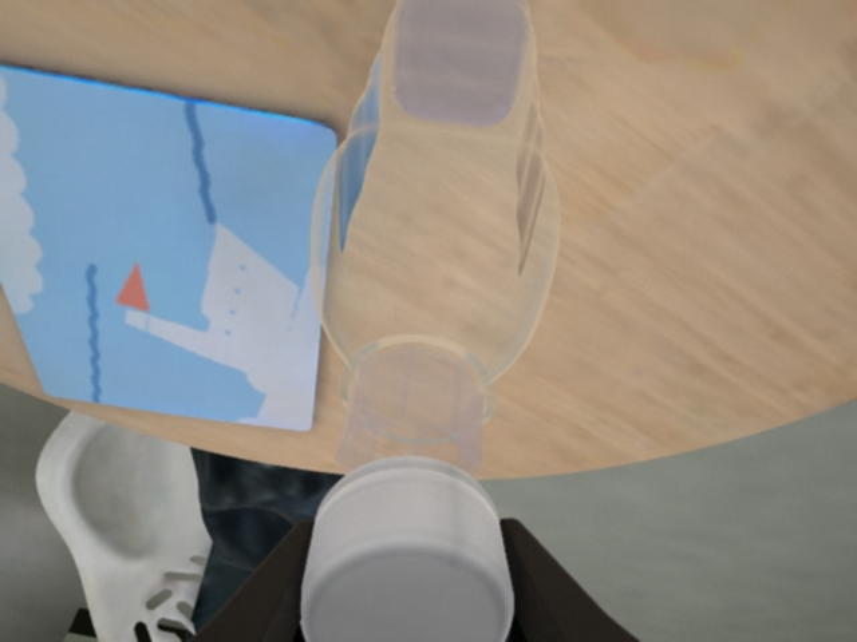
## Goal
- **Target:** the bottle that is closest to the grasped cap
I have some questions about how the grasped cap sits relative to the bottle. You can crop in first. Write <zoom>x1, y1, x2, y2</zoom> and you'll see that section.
<zoom>290, 292, 640, 642</zoom>
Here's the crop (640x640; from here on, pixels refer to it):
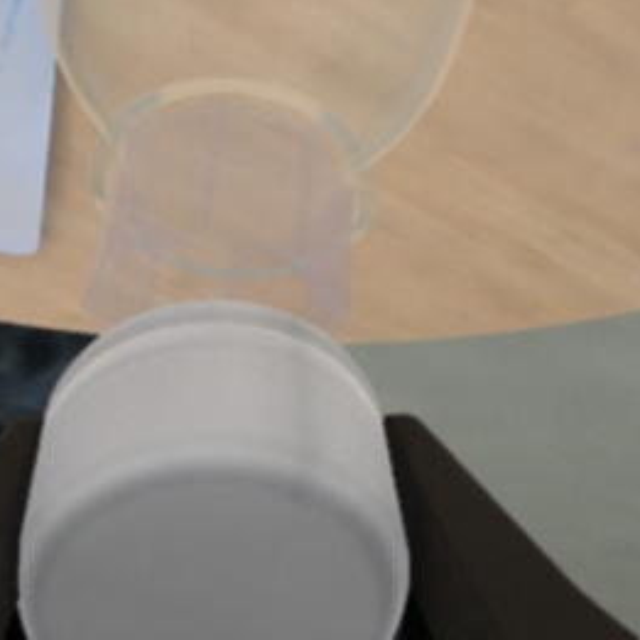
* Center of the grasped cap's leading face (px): x=213, y=422
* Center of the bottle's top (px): x=214, y=312
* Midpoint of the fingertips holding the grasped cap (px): x=215, y=466
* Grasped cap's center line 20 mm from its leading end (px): x=212, y=594
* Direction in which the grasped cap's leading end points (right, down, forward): [-0.03, -0.40, 0.91]
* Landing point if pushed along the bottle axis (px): x=222, y=341
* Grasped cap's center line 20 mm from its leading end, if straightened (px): x=189, y=638
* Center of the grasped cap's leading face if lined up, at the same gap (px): x=204, y=393
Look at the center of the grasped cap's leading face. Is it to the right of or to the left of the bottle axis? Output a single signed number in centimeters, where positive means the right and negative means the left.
0.12
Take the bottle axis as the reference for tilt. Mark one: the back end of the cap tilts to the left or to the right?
right
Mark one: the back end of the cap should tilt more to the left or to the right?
left
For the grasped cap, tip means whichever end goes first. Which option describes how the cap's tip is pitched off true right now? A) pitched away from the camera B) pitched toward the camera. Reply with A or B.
A
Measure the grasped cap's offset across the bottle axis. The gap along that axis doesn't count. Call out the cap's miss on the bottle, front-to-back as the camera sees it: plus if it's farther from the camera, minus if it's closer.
+5.3 mm
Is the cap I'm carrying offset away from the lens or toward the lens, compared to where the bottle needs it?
It's offset away from the lens.
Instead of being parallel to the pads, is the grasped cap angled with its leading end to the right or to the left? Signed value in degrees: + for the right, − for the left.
0.5
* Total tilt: 20.6°
